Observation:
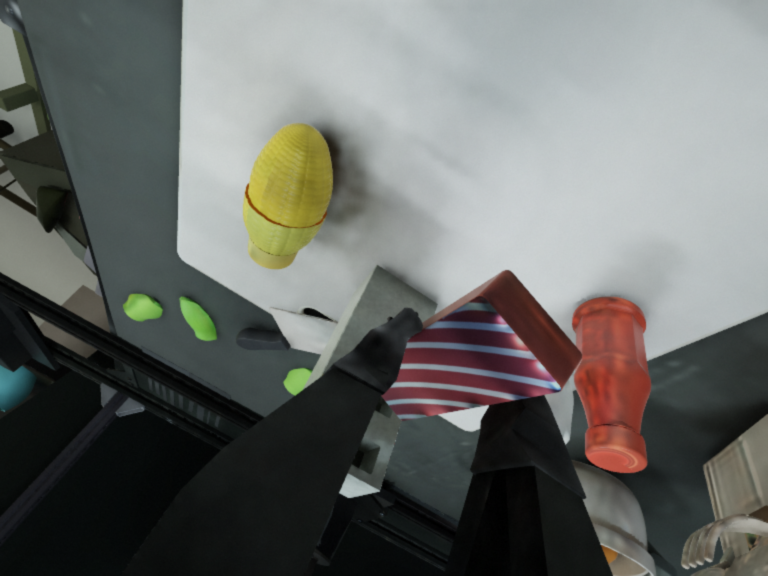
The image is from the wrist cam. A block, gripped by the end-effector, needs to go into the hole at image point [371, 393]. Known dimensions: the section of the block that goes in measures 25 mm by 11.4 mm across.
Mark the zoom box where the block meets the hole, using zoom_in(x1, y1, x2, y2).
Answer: zoom_in(250, 190, 580, 520)
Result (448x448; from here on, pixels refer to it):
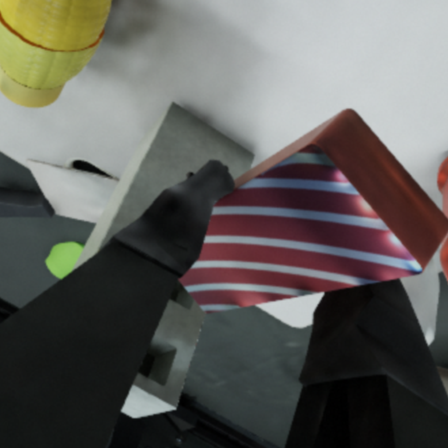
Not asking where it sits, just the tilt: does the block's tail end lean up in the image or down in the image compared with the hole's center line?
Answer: Down
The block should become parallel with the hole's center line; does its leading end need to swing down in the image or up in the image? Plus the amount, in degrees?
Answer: Down, 9°
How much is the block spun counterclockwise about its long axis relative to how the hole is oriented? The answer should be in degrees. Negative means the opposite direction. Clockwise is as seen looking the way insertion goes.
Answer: -22
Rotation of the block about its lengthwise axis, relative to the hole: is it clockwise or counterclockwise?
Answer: Clockwise
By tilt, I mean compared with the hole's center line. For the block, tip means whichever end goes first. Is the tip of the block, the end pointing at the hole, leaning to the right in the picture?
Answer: Yes
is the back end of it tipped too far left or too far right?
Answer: left
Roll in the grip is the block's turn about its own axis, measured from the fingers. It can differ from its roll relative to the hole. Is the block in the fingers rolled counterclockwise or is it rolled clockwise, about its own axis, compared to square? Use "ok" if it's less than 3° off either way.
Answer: Clockwise
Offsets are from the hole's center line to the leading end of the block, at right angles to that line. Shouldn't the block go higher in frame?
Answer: Yes
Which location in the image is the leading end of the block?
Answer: (190, 264)
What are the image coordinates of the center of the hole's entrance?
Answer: (164, 276)
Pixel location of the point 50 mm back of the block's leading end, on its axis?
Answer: (291, 223)
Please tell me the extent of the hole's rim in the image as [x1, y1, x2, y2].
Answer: [125, 242, 200, 310]
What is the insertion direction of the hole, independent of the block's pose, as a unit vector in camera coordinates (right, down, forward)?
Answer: [-0.46, 0.49, 0.74]
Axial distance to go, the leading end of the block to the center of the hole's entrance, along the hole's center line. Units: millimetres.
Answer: 36 mm
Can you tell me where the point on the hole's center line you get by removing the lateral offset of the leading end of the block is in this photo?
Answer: (217, 240)
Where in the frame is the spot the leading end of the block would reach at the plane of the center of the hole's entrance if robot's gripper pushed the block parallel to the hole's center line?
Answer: (138, 298)
